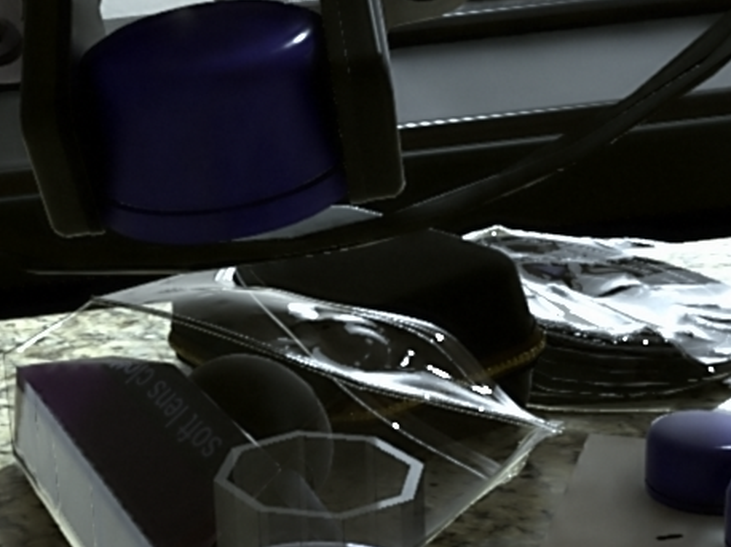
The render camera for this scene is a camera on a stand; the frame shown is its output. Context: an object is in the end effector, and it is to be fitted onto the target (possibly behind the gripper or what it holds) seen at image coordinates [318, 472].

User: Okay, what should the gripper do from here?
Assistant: Tilt the object's back end 6.1 degrees right and 6.9 degrees to the far side, pivoting on its lower end. Shift the object 9 mm right. Then push it straight on.
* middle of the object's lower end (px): [225, 188]
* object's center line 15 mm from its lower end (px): [204, 72]
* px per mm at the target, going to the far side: 3.5
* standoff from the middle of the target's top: 37 mm
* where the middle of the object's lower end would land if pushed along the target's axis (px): [240, 470]
